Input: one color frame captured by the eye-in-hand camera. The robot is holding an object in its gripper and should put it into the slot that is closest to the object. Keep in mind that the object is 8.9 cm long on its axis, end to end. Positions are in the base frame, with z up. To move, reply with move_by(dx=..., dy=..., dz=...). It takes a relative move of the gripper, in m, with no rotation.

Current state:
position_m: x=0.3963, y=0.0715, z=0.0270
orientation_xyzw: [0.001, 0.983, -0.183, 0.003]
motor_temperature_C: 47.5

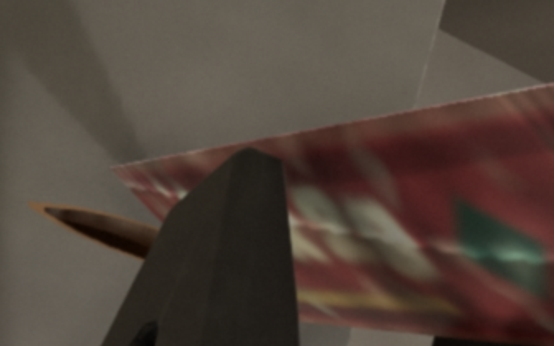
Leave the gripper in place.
move_by(dx=0.0000, dy=0.0000, dz=0.0000)

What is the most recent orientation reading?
[0.001, 0.983, -0.183, 0.003]
